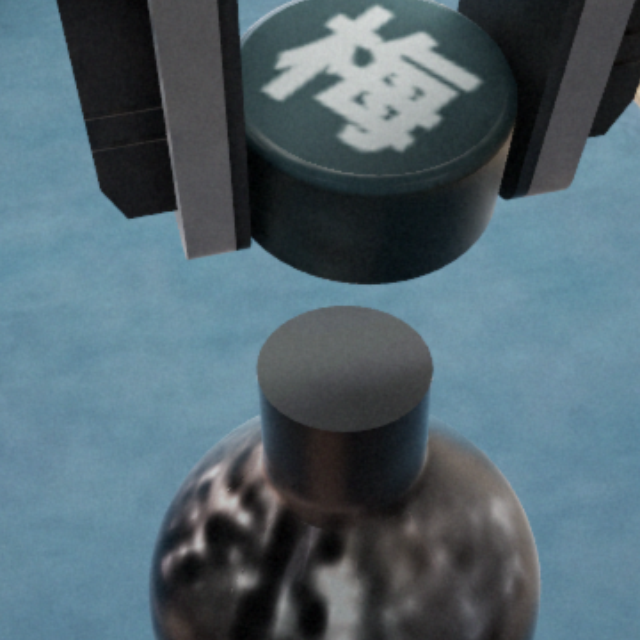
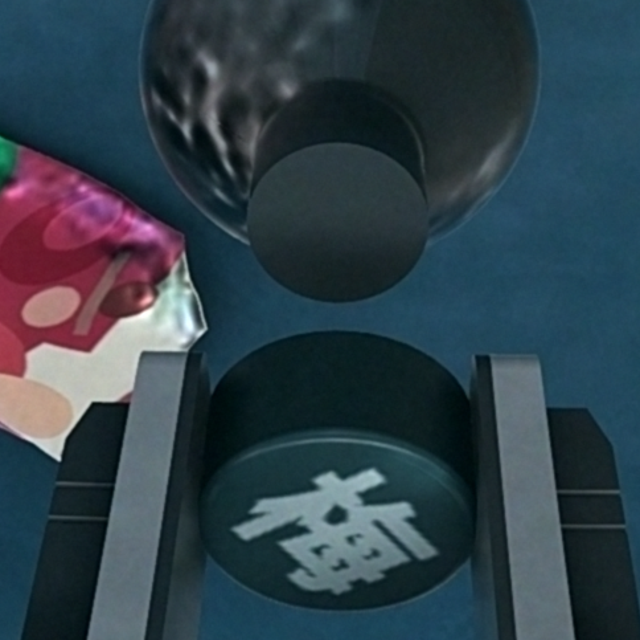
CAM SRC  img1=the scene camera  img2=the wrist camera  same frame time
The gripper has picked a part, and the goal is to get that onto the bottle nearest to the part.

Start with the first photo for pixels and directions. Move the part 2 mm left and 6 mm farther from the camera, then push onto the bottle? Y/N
No. Swing the part's tail end 3 degrees left and 11 degrees farther from the camera, pivoting on its leading end. Then make that move, and slide it straight on.

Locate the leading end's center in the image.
(362, 179)

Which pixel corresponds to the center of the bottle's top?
(345, 364)

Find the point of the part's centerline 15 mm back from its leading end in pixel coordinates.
(370, 76)

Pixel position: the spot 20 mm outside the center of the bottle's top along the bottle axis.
(344, 251)

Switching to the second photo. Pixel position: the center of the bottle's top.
(337, 225)

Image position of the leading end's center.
(339, 423)

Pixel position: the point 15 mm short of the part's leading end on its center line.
(337, 533)

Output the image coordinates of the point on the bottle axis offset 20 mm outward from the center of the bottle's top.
(336, 306)

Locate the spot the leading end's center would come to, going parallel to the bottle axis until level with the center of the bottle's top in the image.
(341, 264)

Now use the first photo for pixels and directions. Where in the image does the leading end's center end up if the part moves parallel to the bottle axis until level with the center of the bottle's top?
(360, 395)

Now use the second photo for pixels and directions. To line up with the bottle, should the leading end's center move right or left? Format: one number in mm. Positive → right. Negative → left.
-1

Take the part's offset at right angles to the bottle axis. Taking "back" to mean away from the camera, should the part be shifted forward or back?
forward

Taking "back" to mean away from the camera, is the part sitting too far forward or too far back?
too far back
